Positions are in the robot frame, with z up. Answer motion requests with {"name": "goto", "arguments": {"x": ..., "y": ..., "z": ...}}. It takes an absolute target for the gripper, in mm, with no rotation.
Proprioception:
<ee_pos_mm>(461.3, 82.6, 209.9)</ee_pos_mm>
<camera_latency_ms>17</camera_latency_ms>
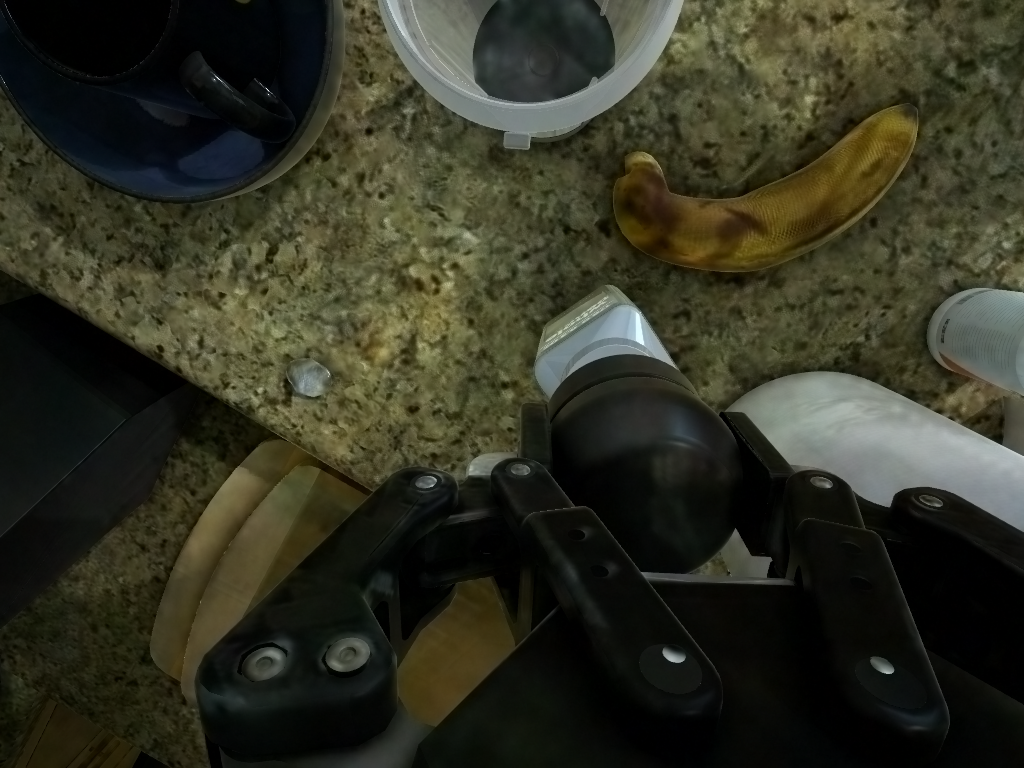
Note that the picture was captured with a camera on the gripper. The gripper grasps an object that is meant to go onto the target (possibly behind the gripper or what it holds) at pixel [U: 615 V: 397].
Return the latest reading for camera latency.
17 ms
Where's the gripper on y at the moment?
82.6
